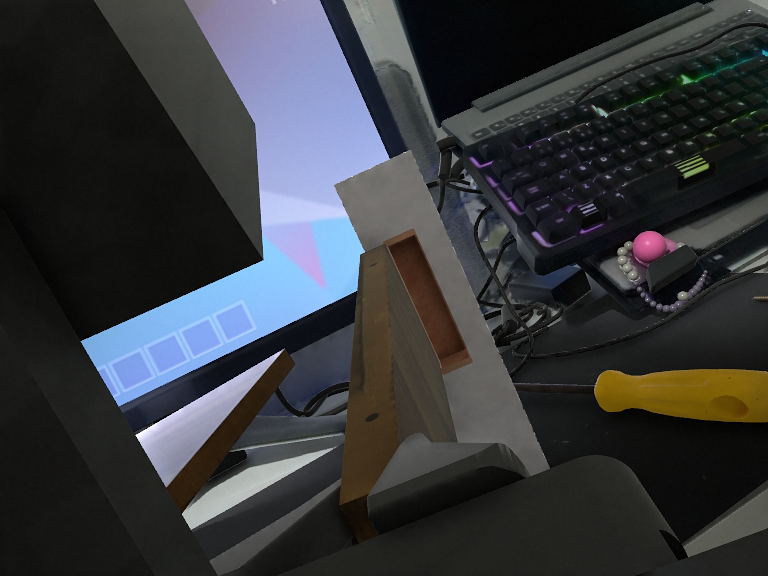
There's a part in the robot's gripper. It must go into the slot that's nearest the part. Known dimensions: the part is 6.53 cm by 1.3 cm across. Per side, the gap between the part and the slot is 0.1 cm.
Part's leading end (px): (400, 309)
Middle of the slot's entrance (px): (428, 303)
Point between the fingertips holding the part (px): (397, 475)
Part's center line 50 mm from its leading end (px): (404, 346)
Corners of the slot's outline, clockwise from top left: (386, 247), (414, 234), (469, 357), (441, 369)
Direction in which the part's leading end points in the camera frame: [-0.01, -0.28, 0.96]

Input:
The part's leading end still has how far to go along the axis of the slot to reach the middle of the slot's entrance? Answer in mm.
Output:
Can't tell exactly from nearly end-on: roughly 3 to 40 mm. A look from the side would help.
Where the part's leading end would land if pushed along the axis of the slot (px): (400, 305)

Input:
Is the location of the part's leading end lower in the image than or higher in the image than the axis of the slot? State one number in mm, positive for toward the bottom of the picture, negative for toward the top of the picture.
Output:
+1.2

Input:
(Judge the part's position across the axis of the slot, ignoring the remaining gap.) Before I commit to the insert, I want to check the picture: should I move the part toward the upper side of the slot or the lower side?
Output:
Move it toward the upper side in the picture.

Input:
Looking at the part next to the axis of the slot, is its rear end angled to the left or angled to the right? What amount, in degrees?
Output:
Right, 1°

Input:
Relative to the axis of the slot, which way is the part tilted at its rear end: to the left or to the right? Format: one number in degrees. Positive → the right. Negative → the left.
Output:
+1

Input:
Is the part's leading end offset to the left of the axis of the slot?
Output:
Yes

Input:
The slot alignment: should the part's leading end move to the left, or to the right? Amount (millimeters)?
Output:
Right, 13.9 mm

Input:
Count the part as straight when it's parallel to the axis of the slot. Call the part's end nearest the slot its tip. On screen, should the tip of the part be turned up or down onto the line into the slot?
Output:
down

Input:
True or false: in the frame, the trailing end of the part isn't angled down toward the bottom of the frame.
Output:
False
